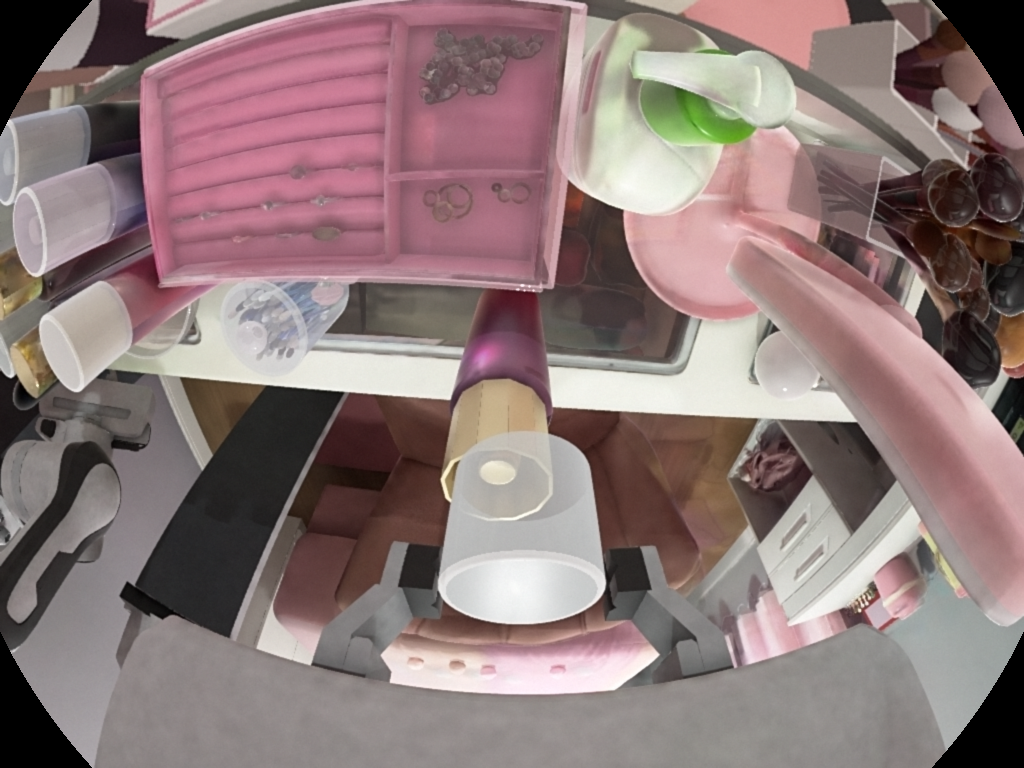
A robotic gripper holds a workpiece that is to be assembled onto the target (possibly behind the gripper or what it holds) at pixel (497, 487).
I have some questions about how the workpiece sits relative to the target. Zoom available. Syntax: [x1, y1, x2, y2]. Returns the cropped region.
[400, 310, 680, 590]
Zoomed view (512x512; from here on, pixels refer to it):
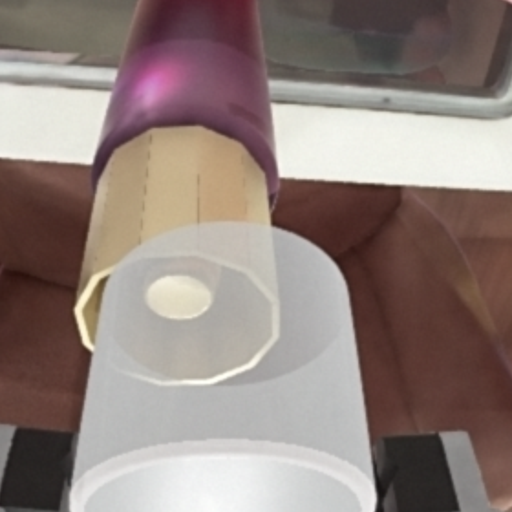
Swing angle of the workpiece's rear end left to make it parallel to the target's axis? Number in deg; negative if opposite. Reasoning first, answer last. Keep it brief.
Leading end at (225, 313)
30 mm back along its center line: (226, 441)
If it were straight, that would be at (229, 441)
The difference has a component of 3.0 px left
At about 5.91 px/mm, that's 3.0 / 5.91 = 0.5 mm
Its rear end leans asin(0.5 / 30) = 1° that way, so its leading end points right
Answer: -1
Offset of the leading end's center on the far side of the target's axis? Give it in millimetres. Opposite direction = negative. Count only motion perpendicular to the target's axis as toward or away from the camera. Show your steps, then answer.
Leading end at (225, 313), target at (177, 325)
Gap along the axis ≈ 3.1 mm
Pushed straight on, it lands at (225, 301)
Its miss has a component of 23.9 px to the near side
Scale that way ≈ 3.26 px/mm
Offset = 23.9 / 3.26 = 7.3 mm
Answer: -7.3
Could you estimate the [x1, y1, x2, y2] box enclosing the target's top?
[76, 250, 279, 386]
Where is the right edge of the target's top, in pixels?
(281, 325)
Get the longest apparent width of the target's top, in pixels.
204
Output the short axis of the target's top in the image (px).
135
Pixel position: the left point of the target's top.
(74, 323)
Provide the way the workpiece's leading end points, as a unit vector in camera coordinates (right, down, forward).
[0.02, -0.56, 0.83]
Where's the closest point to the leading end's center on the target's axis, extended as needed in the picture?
(177, 336)
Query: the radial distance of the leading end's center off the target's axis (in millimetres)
12.2
